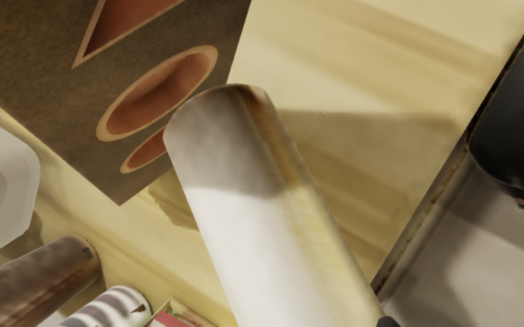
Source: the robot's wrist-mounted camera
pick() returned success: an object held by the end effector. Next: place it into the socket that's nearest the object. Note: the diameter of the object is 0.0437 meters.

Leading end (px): (213, 112)
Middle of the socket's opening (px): (160, 95)
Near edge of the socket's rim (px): (144, 79)
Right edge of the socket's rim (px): (210, 56)
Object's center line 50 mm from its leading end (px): (268, 228)
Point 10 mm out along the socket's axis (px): (176, 115)
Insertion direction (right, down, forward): [-0.62, -0.78, 0.07]
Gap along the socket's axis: 17 mm
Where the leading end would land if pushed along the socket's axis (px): (186, 78)
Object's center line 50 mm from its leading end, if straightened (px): (294, 214)
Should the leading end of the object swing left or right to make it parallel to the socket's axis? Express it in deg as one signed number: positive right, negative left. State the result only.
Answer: -12.5
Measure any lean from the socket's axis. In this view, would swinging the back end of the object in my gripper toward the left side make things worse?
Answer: Yes
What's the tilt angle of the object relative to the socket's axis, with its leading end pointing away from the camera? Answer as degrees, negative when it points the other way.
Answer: 16.8
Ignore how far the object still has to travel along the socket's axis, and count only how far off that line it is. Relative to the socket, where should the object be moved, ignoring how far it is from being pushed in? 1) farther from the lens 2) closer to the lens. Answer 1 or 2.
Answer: 2
